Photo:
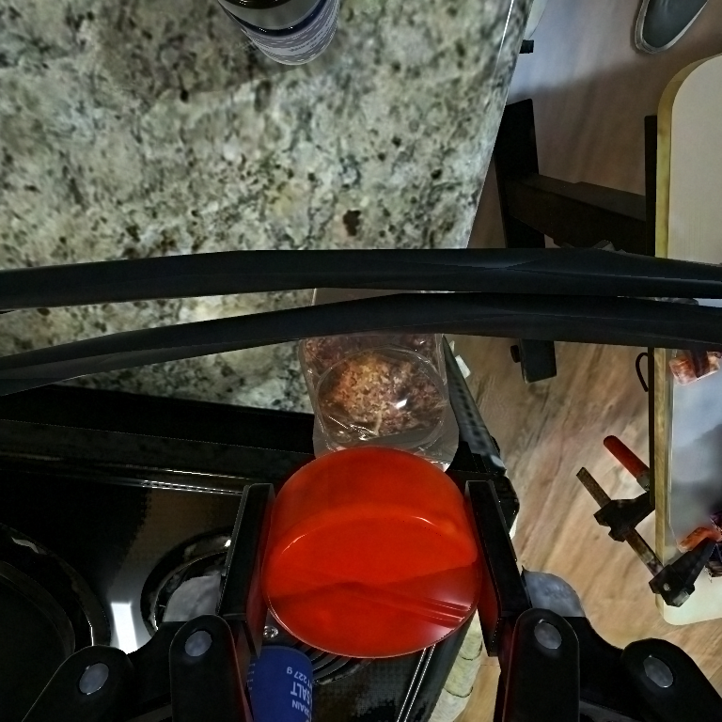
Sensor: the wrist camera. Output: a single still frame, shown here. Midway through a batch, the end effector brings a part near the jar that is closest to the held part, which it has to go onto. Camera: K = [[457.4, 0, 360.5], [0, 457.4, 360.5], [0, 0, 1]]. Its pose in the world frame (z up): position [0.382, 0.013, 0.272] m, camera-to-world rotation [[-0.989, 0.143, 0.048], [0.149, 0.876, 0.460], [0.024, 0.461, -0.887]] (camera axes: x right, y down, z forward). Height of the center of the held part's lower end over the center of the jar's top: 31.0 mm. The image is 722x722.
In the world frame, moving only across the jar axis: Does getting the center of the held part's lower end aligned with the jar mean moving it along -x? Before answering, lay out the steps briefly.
Move right ≈ 7.1 mm, along [-1.00, 0.07, 0.00]
Move to the far side ≈ -5.1 mm, along [0.07, 1.00, 0.00]
x: 7.1 × -1.0 + -5.1 × 0.07 = -7.5 mm
Final answer: Yes
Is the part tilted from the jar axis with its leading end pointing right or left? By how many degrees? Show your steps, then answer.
Leading end at [369, 524]
20 mm back along its center line: [371, 586]
If it were straight, that would be at [373, 586]
The difference has a component of 1.3 px left
At about 3.98 px/mm, that's 1.3 / 3.98 = 0.3 mm
Its rear end leans asin(0.3 / 20) = 1° that way, so its leading end points right
Final answer: Right, 1°
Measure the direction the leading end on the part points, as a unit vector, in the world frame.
[-0.02, 0.01, -1.00]
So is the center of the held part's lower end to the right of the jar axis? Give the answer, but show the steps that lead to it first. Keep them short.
Leading end at [369, 524], jar at [385, 442]
Gap along the axis ≈ 31.0 mm
Pushed straight on, it lands at [366, 455]
Its miss has a component of 20.4 px left
Scale that way ≈ 2.88 px/mm
Offset = 20.4 / 2.88 = 7.1 mm
Final answer: No
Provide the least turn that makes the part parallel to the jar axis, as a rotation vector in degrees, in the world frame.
[-1, -1, 0]
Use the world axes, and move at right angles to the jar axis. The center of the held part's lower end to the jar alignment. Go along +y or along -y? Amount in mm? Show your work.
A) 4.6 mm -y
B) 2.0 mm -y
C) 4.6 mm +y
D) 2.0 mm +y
Move right ≈ 7.1 mm, along [-1.00, 0.07, 0.00]
Move to the far side ≈ -5.1 mm, along [0.07, 1.00, 0.00]
y: 7.1 × 0.07 + -5.1 × 1.0 = -4.6 mm
Final answer: A
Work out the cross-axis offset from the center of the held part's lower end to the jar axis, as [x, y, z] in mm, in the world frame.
[-7.4, -4.6, 0.0]
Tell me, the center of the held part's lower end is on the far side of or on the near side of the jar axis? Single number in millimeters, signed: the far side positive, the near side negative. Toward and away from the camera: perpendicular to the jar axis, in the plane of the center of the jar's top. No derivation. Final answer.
5.1
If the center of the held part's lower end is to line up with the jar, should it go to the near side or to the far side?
Near side
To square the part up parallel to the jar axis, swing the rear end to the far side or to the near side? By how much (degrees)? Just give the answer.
Far side, 1°
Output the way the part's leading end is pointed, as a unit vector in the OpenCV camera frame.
[-0.01, -0.45, 0.89]
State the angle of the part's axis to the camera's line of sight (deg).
47°
